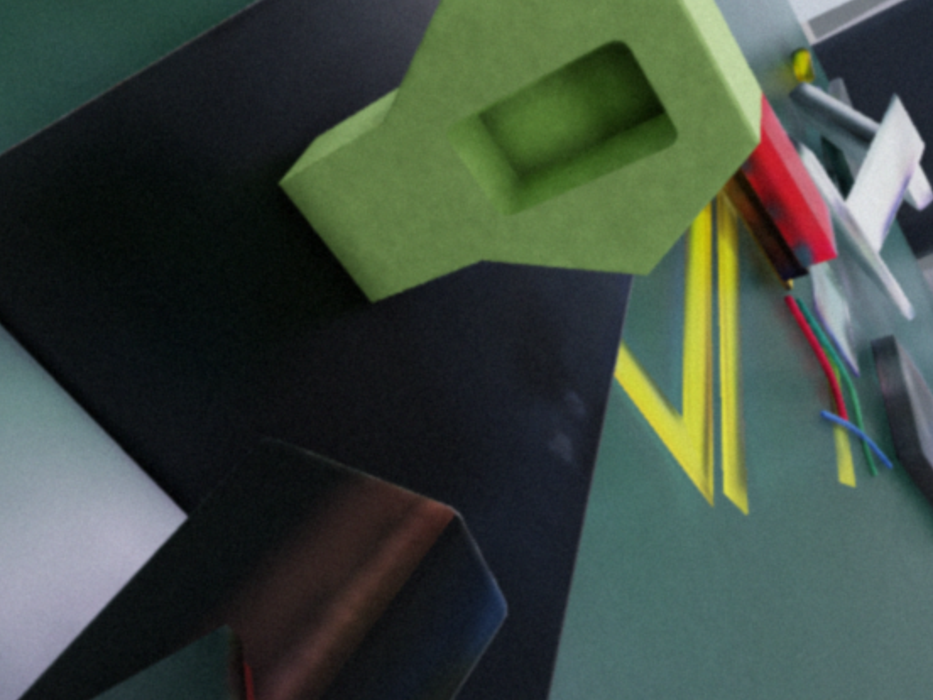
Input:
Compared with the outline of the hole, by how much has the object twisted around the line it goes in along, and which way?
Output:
Clockwise, 16°.
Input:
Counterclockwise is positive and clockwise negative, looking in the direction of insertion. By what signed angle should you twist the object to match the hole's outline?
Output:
+16°
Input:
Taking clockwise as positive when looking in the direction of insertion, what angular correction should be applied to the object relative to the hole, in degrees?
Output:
-16°
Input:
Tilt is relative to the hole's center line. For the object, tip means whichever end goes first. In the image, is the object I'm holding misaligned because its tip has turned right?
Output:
Yes
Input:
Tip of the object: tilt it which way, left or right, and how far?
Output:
15° to the left
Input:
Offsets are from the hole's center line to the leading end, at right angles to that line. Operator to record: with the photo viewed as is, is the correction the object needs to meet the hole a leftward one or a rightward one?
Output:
Rightward
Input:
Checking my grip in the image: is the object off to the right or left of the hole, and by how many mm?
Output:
Left, 3.2 mm
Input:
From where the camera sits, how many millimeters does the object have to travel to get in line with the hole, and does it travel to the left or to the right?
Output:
3.2 mm, to the right
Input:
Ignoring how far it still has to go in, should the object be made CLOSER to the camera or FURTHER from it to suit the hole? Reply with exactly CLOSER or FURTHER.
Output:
CLOSER
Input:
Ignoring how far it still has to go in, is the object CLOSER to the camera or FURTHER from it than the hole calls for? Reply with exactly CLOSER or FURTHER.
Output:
FURTHER
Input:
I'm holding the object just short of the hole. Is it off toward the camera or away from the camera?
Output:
It's off away from the camera.
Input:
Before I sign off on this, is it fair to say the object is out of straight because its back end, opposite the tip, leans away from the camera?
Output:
Yes
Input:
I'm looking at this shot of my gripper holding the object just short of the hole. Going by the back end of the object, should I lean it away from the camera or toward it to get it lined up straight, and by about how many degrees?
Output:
Toward the camera, 15°
